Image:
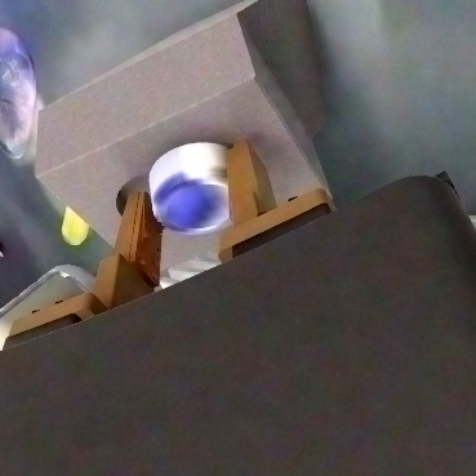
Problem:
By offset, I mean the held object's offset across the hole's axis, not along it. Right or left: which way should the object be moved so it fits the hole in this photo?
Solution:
left
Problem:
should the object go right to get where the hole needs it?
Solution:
no
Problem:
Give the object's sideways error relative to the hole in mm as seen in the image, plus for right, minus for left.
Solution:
+12.2 mm
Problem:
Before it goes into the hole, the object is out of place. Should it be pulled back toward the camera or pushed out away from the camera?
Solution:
Pushed out
